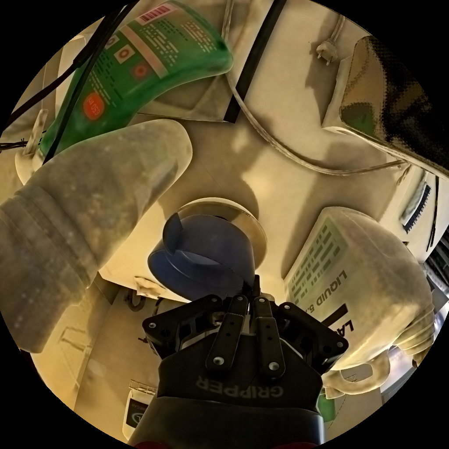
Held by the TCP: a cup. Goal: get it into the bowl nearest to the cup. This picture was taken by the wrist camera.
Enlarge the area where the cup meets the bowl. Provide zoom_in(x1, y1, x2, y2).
zoom_in(90, 120, 310, 340)
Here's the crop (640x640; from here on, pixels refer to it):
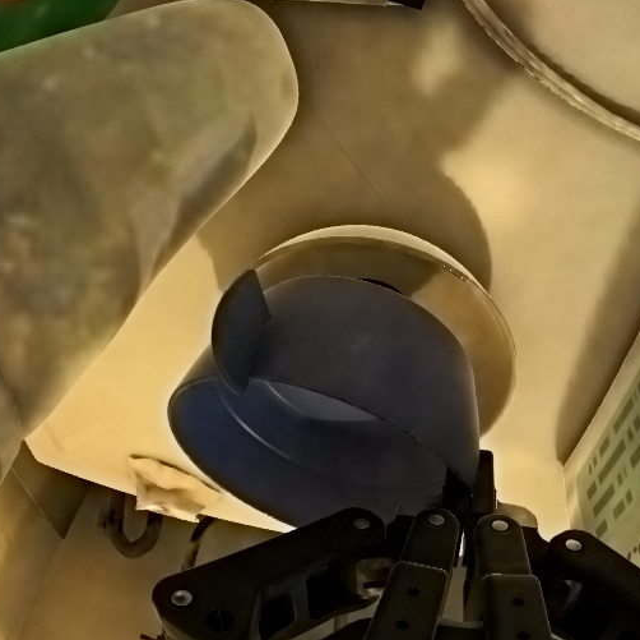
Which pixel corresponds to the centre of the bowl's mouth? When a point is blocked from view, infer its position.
(360, 379)
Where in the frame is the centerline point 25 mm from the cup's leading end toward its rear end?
(335, 418)
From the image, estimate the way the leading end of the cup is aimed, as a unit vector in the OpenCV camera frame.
[0.23, -0.64, 0.73]
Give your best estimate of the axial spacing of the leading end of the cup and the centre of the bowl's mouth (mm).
15
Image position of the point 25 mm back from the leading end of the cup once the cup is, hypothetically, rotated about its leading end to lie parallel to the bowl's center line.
(346, 415)
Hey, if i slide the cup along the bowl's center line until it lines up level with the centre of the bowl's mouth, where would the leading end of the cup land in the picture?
(358, 343)
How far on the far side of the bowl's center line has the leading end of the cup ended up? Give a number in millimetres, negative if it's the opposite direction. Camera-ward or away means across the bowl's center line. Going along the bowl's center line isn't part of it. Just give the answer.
-21
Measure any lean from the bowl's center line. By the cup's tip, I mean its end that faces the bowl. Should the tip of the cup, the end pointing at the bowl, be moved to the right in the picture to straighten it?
No
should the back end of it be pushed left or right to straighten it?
right
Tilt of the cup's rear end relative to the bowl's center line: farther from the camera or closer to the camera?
farther
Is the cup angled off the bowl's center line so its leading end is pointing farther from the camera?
no
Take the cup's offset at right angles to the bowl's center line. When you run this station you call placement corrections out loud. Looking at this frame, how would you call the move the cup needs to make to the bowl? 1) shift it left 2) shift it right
2
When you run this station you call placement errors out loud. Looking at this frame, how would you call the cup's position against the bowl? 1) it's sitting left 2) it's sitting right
1
